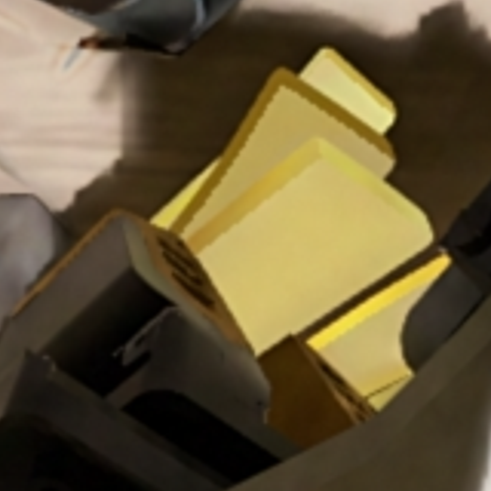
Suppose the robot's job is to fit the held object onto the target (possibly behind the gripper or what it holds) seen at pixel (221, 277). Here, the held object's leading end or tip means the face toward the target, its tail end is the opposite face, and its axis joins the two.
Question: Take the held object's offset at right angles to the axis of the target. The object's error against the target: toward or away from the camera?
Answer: Away
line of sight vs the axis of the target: 37°
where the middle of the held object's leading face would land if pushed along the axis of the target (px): (220, 286)
